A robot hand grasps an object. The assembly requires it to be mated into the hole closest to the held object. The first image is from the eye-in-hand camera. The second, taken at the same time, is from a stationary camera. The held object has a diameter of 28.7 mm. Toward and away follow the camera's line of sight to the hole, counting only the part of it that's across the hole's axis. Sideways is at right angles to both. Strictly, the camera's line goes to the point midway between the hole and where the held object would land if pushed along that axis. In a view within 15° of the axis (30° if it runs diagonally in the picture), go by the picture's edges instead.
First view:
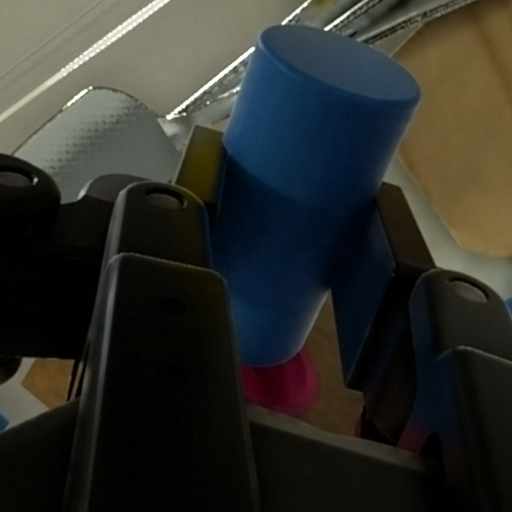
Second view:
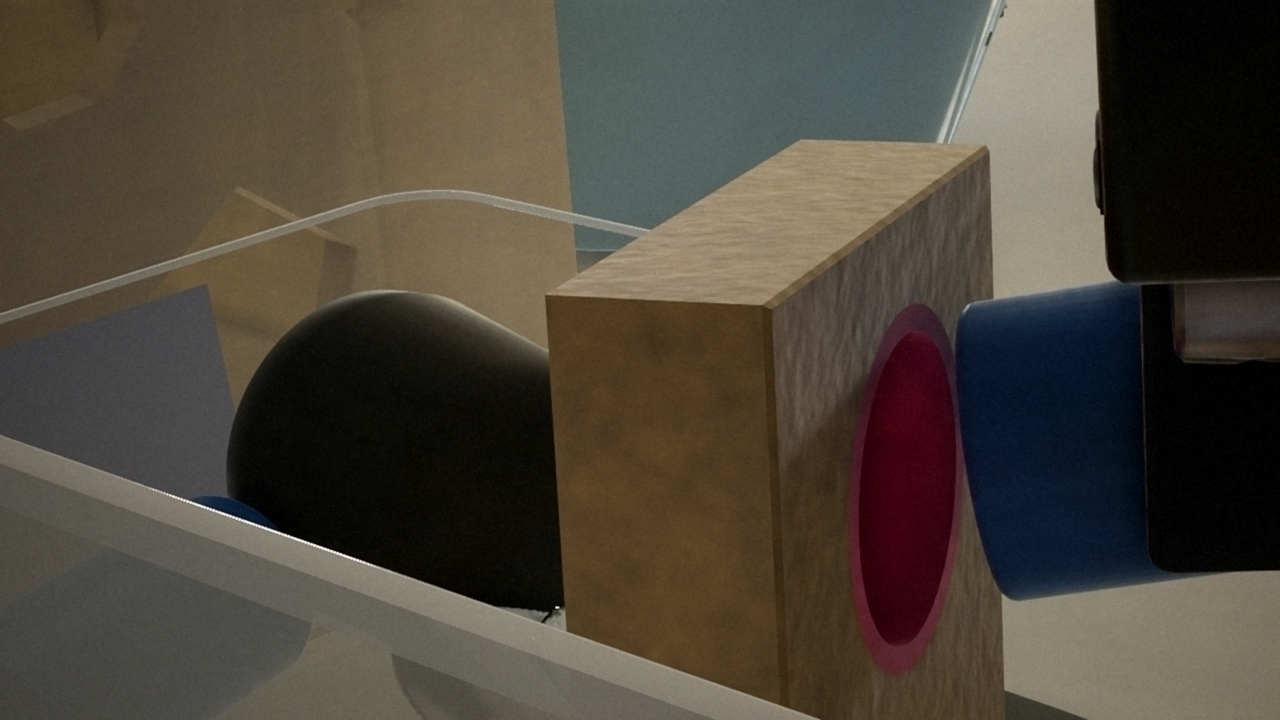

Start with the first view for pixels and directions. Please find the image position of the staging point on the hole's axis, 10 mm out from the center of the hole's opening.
(271, 310)

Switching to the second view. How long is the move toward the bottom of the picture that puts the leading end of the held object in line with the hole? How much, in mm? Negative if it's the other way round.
3.9

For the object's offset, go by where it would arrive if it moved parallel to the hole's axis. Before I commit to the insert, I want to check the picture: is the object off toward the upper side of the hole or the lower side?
It's off toward the upper side in the picture.

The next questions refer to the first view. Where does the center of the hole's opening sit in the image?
(245, 344)

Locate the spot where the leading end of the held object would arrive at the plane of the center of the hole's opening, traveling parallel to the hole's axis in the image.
(221, 334)

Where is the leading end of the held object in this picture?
(236, 313)

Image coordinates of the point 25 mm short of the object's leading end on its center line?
(277, 215)

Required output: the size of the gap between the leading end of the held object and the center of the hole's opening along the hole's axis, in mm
5.9

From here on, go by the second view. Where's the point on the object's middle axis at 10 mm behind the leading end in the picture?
(1088, 438)

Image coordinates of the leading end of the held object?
(984, 453)

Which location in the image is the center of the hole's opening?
(909, 489)

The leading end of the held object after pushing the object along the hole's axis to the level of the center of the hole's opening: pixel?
(925, 449)

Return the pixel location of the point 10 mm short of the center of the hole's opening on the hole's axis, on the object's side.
(1011, 496)

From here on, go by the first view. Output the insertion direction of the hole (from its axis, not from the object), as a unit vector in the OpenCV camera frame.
[-0.50, 0.79, 0.36]

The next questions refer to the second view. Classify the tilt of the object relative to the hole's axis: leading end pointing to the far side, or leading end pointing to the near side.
near side

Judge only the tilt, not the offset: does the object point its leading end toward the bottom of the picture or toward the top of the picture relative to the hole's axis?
down

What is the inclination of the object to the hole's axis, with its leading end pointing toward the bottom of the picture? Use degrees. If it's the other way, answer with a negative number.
11.9

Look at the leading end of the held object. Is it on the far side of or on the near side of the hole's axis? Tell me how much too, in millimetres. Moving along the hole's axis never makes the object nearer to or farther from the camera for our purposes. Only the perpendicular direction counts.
4.1 mm to the far side
